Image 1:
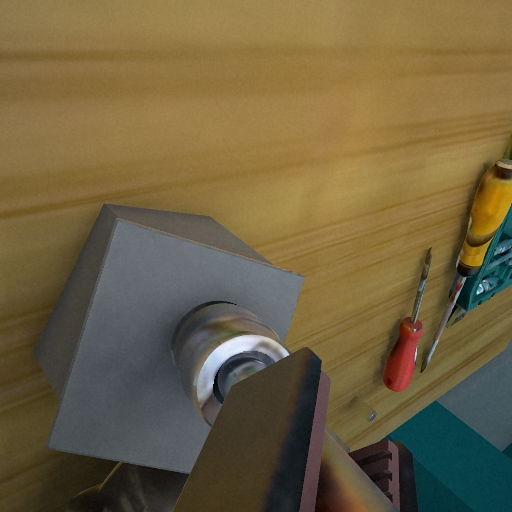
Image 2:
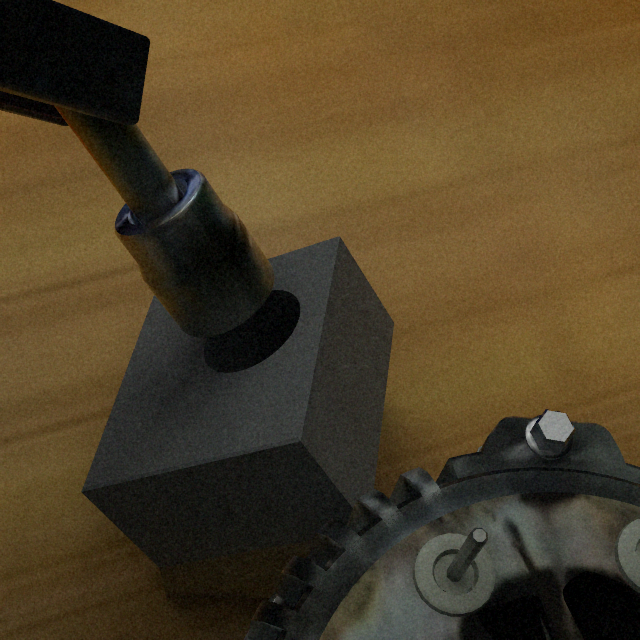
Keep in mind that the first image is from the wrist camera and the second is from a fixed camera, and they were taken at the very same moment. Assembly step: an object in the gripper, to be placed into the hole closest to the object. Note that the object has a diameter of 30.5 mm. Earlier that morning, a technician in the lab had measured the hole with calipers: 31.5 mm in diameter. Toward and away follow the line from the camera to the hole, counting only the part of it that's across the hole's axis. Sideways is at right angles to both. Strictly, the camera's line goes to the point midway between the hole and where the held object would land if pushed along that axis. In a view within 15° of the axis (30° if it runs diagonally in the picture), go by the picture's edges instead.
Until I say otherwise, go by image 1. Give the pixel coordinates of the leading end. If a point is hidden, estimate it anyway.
(221, 349)
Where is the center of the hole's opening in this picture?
(217, 345)
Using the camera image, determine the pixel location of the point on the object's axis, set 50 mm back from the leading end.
(263, 406)
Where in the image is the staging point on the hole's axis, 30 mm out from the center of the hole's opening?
(234, 372)
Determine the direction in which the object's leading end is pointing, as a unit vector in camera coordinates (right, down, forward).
[-0.26, -0.07, 0.96]
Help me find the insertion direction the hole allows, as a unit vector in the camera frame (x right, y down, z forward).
[-0.25, -0.08, 0.97]
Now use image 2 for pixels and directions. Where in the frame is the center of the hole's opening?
(251, 330)
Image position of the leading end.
(227, 298)
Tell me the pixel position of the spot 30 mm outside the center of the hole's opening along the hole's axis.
(194, 254)
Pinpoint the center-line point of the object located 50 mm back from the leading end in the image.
(126, 159)
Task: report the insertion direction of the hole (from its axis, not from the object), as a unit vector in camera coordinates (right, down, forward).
[0.46, 0.68, 0.57]
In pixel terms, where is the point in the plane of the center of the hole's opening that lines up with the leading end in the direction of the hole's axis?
(249, 327)
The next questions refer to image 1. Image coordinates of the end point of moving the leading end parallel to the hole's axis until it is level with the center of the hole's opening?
(215, 340)
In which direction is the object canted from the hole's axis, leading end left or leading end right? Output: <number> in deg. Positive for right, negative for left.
-1
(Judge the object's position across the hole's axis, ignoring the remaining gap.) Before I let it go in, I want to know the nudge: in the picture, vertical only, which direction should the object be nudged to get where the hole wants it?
Down
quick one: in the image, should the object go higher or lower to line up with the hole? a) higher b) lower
b
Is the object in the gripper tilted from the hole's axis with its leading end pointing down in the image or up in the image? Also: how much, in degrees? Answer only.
Down, 1 deg
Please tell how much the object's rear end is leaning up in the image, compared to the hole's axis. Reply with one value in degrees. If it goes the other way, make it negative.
1
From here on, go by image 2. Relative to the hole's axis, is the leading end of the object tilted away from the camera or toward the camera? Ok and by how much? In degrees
Toward, 1 deg
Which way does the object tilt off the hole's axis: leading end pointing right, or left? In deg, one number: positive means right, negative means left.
-1
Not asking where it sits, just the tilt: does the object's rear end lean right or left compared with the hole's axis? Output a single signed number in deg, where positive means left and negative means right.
-1
